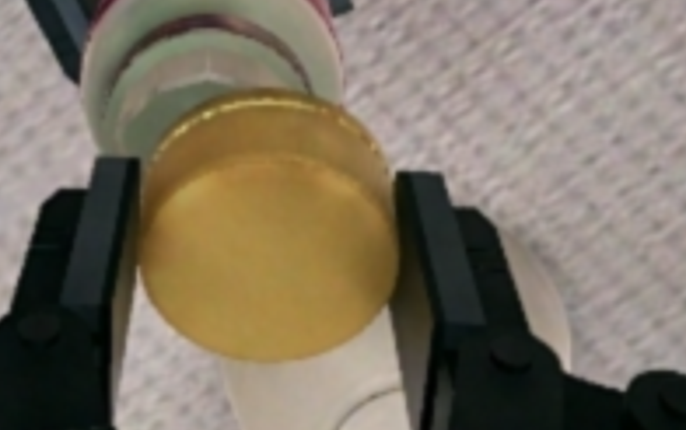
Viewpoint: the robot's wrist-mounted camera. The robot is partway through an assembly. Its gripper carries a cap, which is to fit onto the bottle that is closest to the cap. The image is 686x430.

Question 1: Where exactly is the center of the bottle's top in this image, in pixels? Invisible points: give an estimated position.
[208, 169]
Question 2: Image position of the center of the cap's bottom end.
[267, 191]
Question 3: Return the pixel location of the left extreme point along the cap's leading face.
[143, 190]
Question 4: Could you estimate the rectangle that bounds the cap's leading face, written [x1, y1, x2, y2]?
[144, 87, 391, 287]
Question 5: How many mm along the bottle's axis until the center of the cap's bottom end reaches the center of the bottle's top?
8.5 mm
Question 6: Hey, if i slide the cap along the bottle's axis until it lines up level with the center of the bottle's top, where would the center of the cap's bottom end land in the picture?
[265, 168]
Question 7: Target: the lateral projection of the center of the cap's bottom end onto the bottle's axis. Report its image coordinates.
[207, 192]
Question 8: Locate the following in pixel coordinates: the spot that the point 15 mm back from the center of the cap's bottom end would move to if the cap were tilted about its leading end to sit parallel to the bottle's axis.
[270, 237]
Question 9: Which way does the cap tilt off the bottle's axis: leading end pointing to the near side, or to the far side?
Near side
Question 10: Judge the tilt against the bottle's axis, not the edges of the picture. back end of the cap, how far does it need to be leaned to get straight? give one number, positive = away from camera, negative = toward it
-12°
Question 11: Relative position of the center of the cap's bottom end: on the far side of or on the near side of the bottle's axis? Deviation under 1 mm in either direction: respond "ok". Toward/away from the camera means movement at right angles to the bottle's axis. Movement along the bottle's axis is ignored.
ok
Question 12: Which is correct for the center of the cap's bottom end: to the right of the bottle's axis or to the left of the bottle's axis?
Right
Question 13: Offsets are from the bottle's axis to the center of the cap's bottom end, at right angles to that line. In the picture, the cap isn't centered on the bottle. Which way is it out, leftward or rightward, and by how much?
Rightward, 9.7 mm
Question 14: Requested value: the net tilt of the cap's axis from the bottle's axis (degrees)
12 degrees
